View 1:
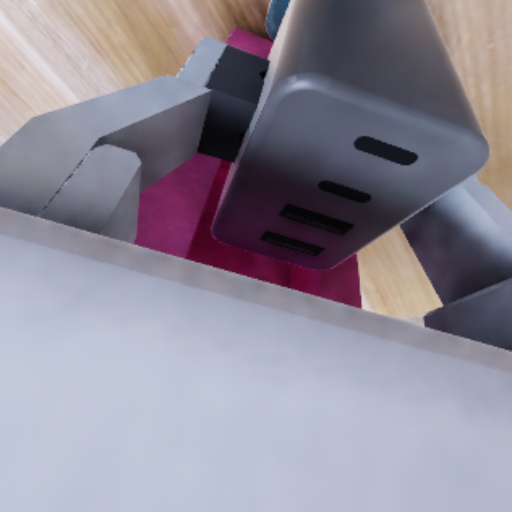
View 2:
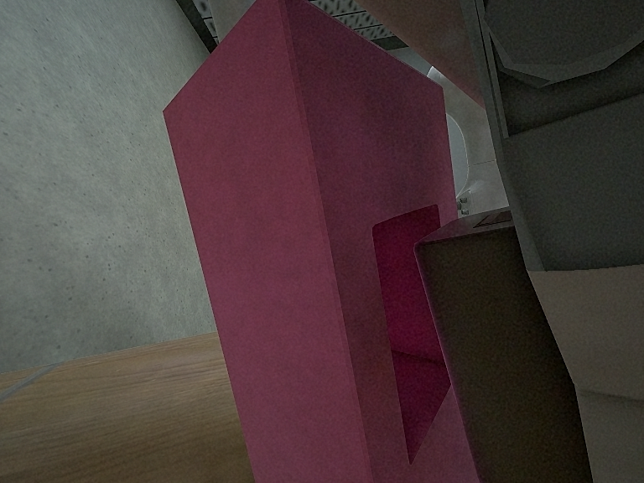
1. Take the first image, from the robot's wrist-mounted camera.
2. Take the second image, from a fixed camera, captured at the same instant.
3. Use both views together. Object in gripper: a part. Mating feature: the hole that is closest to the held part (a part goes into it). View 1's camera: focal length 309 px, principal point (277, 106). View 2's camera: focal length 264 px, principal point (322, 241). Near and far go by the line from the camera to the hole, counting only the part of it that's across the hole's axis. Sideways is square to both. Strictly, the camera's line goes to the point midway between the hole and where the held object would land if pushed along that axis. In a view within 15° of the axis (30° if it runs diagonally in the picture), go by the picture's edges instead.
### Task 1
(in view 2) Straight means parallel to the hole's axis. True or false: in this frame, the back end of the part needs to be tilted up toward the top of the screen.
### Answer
False
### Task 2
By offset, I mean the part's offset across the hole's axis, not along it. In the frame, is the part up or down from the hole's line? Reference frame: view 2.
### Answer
It's down from the line in the frame.
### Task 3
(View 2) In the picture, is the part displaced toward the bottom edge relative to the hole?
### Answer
Yes
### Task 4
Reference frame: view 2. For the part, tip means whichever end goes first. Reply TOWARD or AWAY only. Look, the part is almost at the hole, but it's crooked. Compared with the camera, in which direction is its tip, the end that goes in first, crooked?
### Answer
AWAY
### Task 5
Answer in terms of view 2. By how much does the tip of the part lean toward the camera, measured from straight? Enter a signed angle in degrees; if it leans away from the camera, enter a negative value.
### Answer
-2.6°
